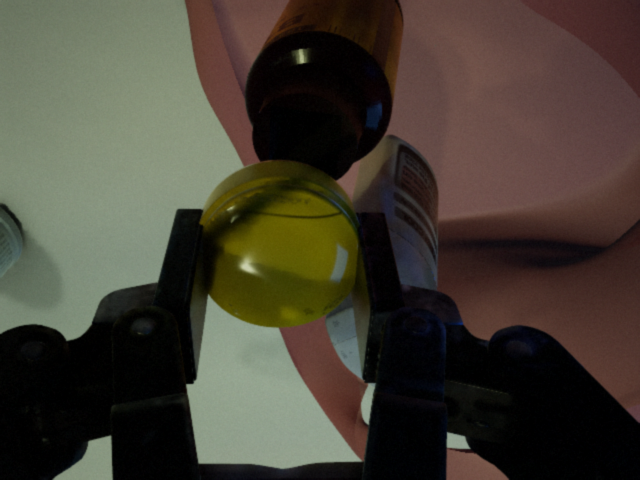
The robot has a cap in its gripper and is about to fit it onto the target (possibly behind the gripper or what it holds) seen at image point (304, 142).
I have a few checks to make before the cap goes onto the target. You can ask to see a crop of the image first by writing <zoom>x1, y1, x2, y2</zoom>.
<zoom>150, 20, 500, 370</zoom>
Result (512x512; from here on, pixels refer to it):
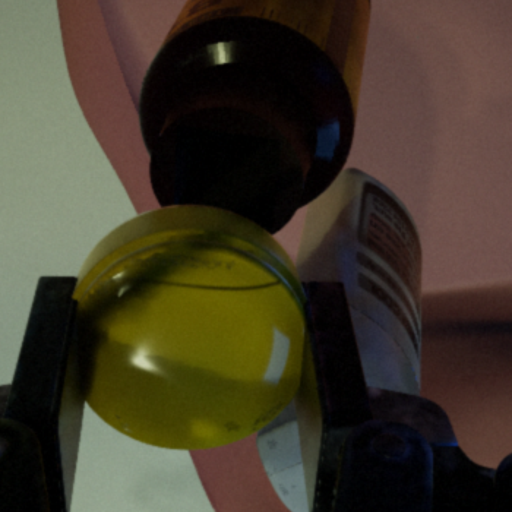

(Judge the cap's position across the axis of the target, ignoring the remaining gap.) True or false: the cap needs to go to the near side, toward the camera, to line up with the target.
True

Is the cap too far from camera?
Yes

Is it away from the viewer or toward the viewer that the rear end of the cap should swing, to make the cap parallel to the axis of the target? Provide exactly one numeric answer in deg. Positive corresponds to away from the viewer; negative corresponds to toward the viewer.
10

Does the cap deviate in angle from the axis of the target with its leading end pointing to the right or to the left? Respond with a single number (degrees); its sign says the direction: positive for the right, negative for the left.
-10

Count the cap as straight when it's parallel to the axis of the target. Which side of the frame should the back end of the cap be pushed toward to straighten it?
Left

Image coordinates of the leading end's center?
[188, 311]

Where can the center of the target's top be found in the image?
[225, 179]

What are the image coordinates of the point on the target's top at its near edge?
[248, 111]

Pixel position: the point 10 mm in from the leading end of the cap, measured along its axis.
[189, 341]

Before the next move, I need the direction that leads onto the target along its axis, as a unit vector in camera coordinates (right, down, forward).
[0.15, -0.60, 0.79]

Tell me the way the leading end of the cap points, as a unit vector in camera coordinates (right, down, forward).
[-0.07, -0.51, 0.86]

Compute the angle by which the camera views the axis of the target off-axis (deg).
31

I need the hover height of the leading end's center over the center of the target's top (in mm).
39.9

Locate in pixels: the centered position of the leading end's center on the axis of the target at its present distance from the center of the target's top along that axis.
[187, 293]

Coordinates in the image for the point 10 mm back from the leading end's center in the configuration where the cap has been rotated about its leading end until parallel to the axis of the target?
[176, 347]
